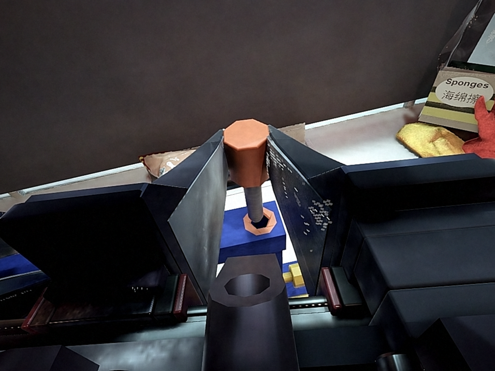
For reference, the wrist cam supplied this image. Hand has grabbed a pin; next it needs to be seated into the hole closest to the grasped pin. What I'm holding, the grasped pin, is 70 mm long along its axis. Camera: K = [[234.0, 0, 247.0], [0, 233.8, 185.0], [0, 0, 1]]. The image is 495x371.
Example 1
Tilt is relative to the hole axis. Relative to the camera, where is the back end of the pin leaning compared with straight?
Toward the camera

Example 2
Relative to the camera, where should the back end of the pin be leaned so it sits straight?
Away from the camera

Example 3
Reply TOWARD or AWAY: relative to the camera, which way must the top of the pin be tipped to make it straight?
AWAY

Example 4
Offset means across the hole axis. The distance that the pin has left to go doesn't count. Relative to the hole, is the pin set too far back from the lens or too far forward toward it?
Too far forward toward the lens, 4.4 mm.

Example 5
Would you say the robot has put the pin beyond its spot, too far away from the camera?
No

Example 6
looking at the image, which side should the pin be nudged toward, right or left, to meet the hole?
right

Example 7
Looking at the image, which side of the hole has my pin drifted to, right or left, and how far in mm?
Left, 2.1 mm

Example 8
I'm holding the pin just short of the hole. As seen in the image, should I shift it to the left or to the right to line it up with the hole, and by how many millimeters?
To the right, 2.1 mm
